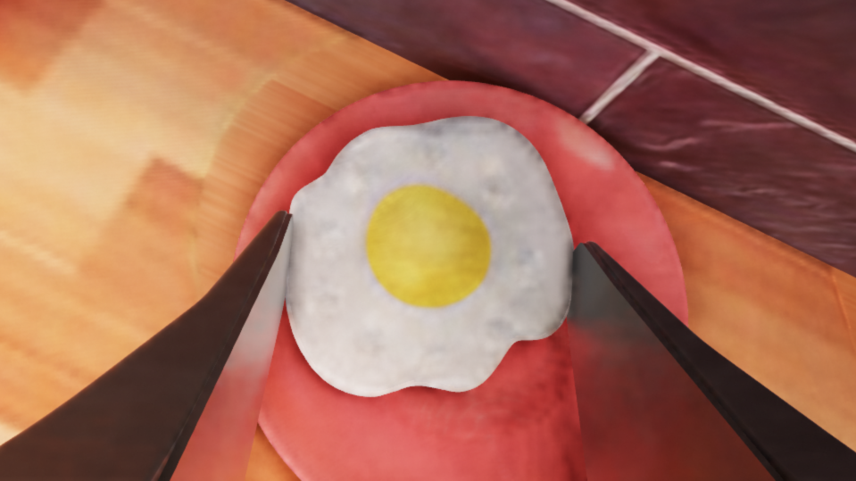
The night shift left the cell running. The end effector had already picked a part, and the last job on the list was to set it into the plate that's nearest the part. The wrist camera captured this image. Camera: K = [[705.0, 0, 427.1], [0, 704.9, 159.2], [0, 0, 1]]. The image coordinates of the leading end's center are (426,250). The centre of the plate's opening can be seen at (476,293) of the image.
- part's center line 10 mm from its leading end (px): (433,243)
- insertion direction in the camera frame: [-0.18, 0.32, 0.93]
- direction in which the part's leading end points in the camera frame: [-0.11, 0.26, 0.96]
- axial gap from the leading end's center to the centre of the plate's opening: 0.008 m
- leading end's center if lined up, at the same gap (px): (486,288)
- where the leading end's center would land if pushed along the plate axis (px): (420,258)
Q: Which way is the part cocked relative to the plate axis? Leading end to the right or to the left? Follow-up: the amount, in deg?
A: right, 4°
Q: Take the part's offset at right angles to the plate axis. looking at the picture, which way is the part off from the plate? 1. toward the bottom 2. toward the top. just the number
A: 2
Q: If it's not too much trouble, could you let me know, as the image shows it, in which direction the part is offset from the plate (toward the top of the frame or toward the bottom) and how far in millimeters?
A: Toward the top of the frame, 7 mm
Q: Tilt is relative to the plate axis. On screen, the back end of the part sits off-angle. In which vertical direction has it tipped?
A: Down
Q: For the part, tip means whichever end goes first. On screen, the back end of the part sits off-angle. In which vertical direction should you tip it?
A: Up
